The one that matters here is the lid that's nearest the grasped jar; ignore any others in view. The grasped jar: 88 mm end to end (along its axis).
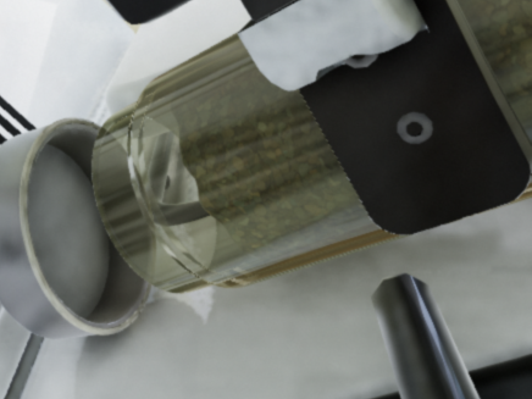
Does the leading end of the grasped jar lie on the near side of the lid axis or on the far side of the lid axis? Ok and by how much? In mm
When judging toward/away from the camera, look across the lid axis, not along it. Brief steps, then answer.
Leading end at (160, 200), lid at (96, 224)
Gap along the axis ≈ 11.9 mm
Pushed straight in, it lands at (113, 210)
Its miss has a component of 20.0 px to the far side
Scale that way ≈ 2.66 px/mm
Offset = 20.0 / 2.66 = 7.5 mm
=> Far side, 7.5 mm
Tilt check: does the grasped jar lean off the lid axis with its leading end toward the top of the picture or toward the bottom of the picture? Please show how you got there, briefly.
Leading end at (160, 200)
50 mm back along its center line: (383, 104)
If it were straight, that would be at (403, 143)
The difference has a component of 41.5 px toward the top of the picture
At about 5.87 px/mm, that's 41.5 / 5.87 = 7.1 mm
Its back end leans asin(7.1 / 50) = 8° that way, so its leading end points toward the bottom of the picture
=> Down
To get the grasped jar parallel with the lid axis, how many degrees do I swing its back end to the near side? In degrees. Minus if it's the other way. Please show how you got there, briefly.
If it were straight, the grasped jar would be seen about 60° from end-on
It's seen about 54° from end-on
Its back end leans 60 - 54 = 6° to the near side, so its leading end points to the far side
=> -6
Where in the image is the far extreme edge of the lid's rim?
(146, 212)
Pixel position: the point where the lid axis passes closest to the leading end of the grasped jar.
(144, 214)
